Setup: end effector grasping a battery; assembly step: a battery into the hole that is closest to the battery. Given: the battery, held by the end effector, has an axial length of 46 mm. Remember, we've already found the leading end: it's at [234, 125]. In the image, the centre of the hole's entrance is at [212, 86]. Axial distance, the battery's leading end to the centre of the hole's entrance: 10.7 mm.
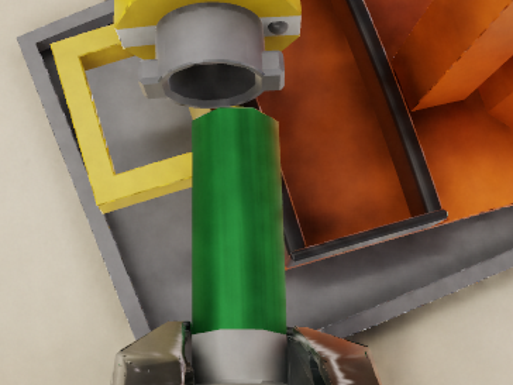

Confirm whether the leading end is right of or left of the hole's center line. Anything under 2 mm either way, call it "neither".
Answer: right

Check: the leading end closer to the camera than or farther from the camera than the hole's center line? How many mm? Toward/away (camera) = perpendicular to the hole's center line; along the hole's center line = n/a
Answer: closer, 7 mm

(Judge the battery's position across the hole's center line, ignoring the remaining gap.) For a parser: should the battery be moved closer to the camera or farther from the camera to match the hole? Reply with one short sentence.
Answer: It should be moved farther from the camera.

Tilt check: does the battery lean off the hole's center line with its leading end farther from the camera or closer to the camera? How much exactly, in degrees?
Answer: farther, 5 degrees

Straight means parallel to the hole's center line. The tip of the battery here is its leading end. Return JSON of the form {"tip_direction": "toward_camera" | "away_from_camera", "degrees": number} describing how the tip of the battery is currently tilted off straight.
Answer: {"tip_direction": "away_from_camera", "degrees": 5}

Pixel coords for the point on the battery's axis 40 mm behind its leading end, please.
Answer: [238, 364]

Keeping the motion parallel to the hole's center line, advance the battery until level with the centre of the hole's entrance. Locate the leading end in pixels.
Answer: [230, 69]
